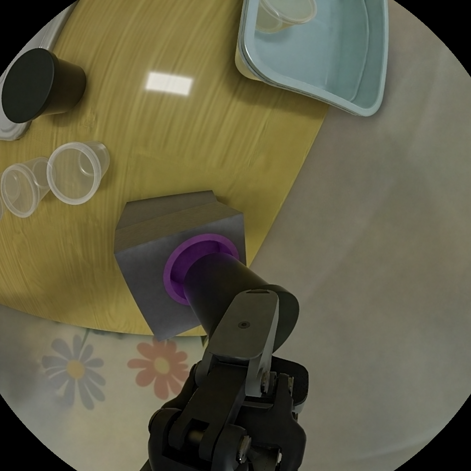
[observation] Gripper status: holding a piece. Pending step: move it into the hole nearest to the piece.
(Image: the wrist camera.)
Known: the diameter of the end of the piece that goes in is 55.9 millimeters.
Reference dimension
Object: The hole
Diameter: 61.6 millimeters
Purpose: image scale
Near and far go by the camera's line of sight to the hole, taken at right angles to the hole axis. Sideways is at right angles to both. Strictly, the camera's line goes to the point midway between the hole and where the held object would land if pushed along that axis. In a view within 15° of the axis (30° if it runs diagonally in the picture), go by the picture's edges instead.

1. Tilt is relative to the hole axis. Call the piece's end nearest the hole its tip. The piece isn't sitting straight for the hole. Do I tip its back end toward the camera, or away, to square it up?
Away

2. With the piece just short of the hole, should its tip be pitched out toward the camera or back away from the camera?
Out toward the camera

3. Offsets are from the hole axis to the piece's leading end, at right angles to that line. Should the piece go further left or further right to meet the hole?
left

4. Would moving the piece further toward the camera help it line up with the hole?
Yes

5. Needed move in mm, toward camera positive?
7.9 mm

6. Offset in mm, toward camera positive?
-7.9 mm
